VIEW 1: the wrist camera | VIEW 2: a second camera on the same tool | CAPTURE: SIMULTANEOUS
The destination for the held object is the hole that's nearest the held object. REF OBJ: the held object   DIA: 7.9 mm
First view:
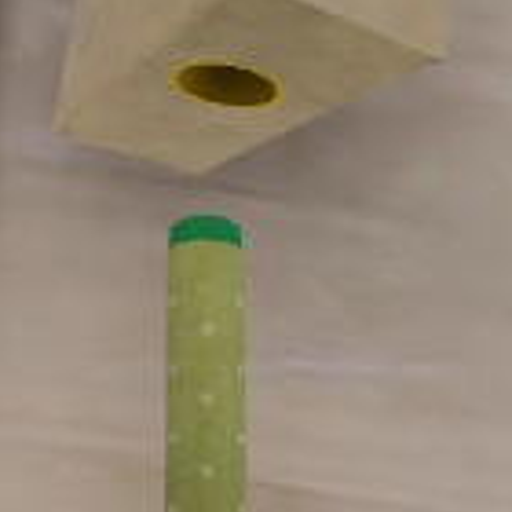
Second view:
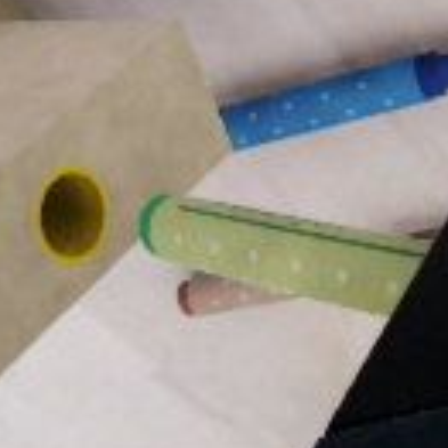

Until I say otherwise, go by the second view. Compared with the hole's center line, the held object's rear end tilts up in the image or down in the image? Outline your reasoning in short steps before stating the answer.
Leading end at (164, 225)
30 mm back along its center line: (327, 262)
If it were straight, that would be at (367, 247)
The difference has a component of 18.7 px down in the image
At about 9.79 px/mm, that's 18.7 / 9.79 = 1.9 mm
Its rear end leans asin(1.9 / 30) = 4° that way, so its leading end points up in the image
Answer: down
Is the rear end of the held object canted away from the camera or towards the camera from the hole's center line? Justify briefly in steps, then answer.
If it were straight, the held object would be seen about 45° from end-on
It's seen about 34° from end-on
Its rear end leans 45 - 34 = 11° towards the camera, so its leading end points away from the camera
Answer: towards
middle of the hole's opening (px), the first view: (226, 85)
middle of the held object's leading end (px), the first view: (205, 228)
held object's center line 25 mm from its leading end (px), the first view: (205, 463)
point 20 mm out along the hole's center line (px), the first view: (199, 260)
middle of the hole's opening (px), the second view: (73, 215)
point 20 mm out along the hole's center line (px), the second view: (185, 229)
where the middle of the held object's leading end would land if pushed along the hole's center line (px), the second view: (73, 214)
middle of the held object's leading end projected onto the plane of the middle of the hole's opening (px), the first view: (227, 86)
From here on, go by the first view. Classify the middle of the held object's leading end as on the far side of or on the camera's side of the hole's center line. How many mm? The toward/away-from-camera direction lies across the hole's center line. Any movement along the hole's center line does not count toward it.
far side, 0.1 mm
